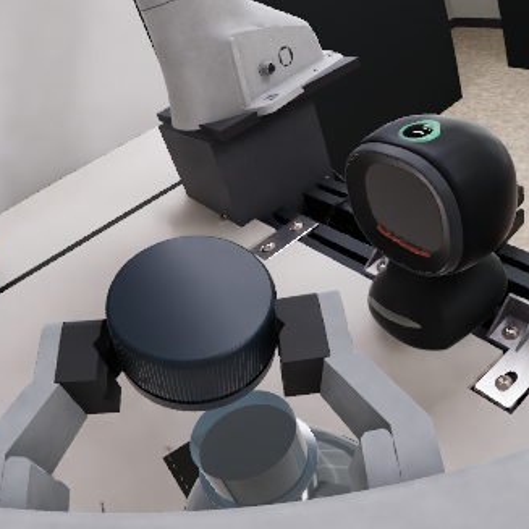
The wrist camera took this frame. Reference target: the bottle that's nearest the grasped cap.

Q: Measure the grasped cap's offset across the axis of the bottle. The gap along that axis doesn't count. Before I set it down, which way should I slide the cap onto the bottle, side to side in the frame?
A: Left
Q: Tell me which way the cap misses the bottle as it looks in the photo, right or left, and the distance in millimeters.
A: Right, 0.9 millimeters
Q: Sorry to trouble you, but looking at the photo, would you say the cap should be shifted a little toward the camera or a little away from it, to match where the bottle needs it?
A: toward
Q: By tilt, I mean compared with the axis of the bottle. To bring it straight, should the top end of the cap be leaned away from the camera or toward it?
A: Lean it 15 degrees away from the camera.
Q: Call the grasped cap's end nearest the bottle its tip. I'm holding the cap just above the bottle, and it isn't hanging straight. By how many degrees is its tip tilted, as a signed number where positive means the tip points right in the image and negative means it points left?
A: -11°
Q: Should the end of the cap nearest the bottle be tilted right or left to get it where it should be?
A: right
